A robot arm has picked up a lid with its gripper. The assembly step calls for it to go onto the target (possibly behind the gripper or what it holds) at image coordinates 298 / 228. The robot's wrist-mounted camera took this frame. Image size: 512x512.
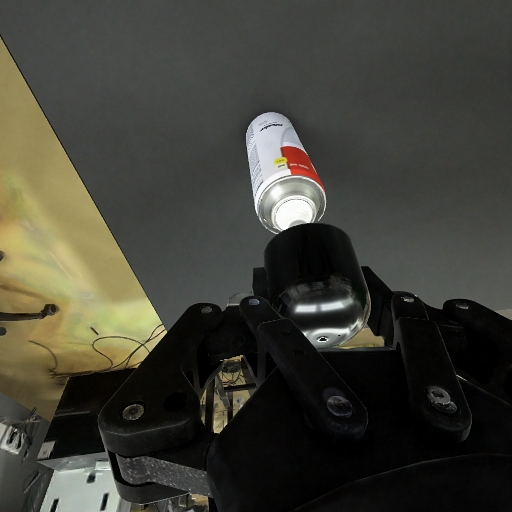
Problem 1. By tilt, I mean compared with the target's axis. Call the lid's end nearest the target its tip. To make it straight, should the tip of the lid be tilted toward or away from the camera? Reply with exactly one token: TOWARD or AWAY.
AWAY

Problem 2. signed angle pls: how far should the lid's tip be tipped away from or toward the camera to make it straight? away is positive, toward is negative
+4.2°

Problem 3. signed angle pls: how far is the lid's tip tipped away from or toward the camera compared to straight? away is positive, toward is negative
-4.2°

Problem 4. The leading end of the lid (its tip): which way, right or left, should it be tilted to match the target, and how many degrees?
Left, 5.1°
